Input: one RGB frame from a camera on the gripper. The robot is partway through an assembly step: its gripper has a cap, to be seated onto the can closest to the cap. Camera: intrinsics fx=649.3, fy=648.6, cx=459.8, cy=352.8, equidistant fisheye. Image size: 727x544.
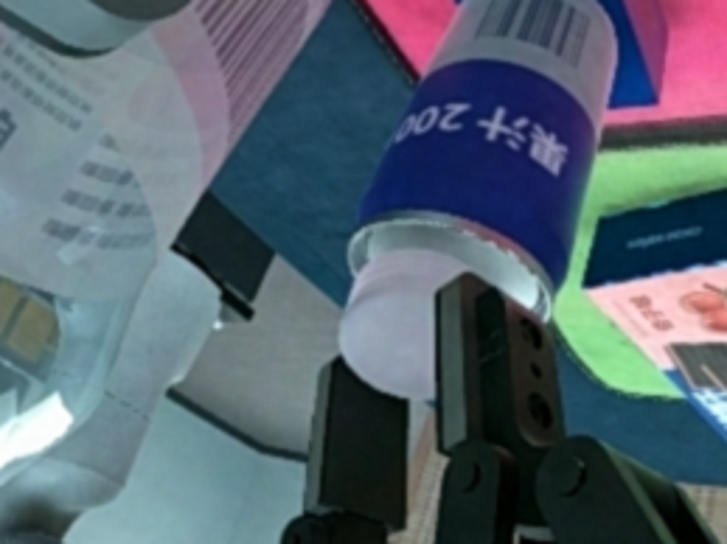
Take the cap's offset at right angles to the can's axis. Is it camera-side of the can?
Yes.
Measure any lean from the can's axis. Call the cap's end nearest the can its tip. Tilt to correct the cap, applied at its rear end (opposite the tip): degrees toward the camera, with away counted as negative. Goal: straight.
-22°
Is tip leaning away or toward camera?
away
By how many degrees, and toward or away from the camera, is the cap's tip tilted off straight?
22 degrees, away from the camera.
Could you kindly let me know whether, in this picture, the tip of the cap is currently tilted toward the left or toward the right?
The tip is tilted toward the left.
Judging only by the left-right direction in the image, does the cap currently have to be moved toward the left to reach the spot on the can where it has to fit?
No
